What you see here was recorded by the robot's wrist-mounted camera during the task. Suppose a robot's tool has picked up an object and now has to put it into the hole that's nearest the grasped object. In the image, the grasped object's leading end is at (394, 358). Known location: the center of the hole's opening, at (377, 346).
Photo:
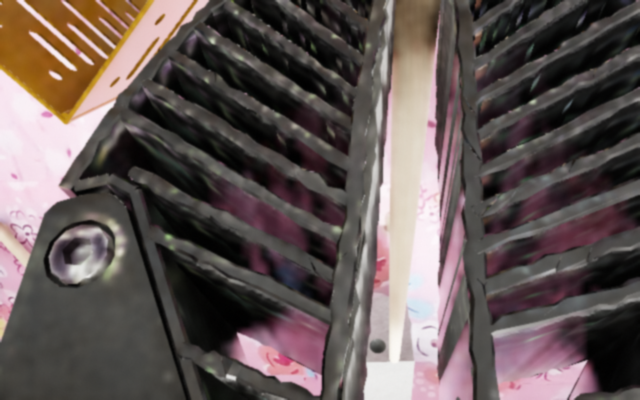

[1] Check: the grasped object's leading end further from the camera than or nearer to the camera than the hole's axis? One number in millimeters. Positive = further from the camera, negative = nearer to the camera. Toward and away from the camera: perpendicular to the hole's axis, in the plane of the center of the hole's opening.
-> -7.6
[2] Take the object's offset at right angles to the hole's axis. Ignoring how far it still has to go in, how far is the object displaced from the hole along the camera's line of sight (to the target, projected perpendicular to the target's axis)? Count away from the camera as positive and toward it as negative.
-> -7.6 mm
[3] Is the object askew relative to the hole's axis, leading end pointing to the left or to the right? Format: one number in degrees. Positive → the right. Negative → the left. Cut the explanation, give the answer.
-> 0
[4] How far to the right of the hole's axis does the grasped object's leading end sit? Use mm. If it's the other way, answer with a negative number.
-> 7.4
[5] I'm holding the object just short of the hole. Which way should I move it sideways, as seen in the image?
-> Left.
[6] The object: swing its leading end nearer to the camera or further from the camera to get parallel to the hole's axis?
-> nearer
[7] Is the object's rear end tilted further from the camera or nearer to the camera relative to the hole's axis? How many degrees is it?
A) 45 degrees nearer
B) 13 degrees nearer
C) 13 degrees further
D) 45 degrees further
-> B
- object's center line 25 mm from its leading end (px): (395, 342)
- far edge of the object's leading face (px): (394, 353)
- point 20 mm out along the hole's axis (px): (377, 322)
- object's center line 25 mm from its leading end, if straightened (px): (395, 328)
